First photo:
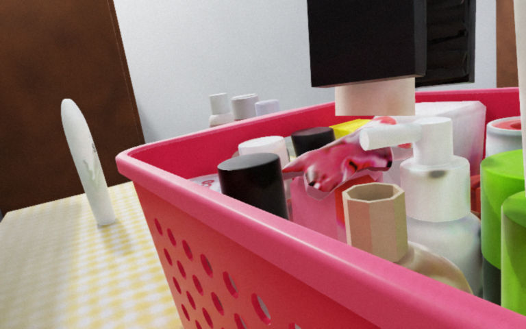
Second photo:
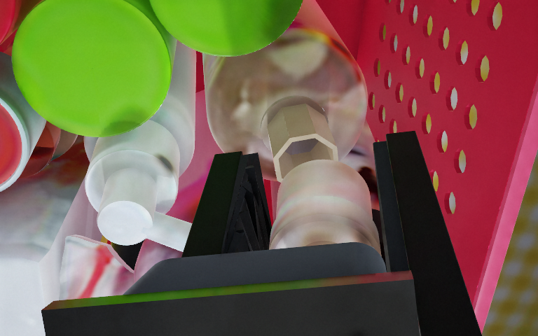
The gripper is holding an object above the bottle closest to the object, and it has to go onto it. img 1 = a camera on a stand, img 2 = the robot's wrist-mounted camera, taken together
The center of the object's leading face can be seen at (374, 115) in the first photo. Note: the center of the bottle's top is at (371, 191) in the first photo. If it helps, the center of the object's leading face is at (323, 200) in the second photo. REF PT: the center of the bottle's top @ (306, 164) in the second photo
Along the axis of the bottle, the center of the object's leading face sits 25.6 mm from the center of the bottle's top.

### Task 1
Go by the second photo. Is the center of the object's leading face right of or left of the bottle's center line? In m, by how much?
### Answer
right, 0.0015 m
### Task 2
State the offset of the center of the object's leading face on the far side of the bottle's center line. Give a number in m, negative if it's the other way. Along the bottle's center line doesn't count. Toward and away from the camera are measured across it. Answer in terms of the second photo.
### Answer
-0.0035
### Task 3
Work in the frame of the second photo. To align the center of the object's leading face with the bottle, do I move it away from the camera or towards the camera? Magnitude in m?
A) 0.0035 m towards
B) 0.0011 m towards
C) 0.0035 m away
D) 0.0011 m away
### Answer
C
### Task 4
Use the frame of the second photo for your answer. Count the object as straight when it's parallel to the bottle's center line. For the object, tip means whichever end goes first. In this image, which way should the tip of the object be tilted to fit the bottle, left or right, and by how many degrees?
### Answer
Left, 10 degrees
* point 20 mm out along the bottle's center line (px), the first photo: (366, 132)
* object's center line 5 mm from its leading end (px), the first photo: (374, 99)
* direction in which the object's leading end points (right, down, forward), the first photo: [0.00, 0.99, 0.12]
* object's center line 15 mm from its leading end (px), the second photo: (322, 234)
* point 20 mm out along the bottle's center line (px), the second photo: (317, 200)
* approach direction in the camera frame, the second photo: [-0.09, -0.49, 0.87]
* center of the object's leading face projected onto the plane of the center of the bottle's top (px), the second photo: (308, 152)
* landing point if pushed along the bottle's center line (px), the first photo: (380, 193)
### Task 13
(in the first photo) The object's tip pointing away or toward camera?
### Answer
toward
